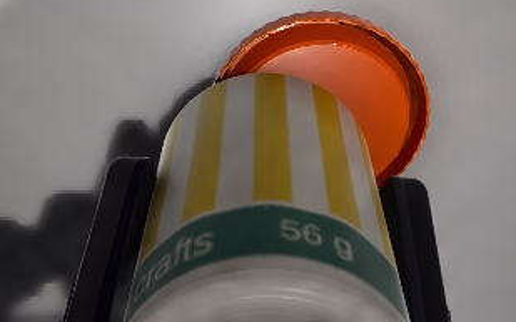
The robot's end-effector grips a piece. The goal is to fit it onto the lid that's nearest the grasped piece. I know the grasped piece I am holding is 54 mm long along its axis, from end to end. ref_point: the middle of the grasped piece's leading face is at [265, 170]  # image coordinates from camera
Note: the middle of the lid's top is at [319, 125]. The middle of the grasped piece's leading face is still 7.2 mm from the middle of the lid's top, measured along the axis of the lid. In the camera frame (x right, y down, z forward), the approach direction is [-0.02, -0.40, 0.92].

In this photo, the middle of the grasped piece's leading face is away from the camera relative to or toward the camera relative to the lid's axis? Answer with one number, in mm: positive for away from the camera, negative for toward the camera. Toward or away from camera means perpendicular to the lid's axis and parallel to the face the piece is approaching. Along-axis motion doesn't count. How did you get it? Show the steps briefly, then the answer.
Leading end at [265, 170], lid at [319, 125]
Gap along the axis ≈ 7.2 mm
Pushed straight on, it lands at [264, 152]
Its miss has a component of 20.3 px away from the camera
Scale that way ≈ 3.64 px/mm
Offset = 20.3 / 3.64 = 5.6 mm
=> 5.6
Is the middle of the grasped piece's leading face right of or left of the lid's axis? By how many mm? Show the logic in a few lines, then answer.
Leading end at [265, 170], lid at [319, 125]
Gap along the axis ≈ 7.2 mm
Pushed straight on, it lands at [264, 152]
Its miss has a component of 57.4 px left
Scale that way ≈ 4.3 px/mm
Offset = 57.4 / 4.3 = 13.3 mm
=> Left, 13.3 mm
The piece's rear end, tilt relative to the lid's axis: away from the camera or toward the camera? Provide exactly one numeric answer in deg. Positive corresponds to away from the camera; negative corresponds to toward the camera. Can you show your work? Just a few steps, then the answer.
If it were straight, the piece would be seen about 37° from end-on
It's seen about 30° from end-on
Its rear end leans 37 - 30 = 7° toward the camera, so its leading end points away from the camera
=> -7
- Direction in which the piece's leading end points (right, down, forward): [0.00, -0.29, 0.96]
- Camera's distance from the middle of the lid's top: 11.5 cm
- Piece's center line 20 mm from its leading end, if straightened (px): [266, 237]
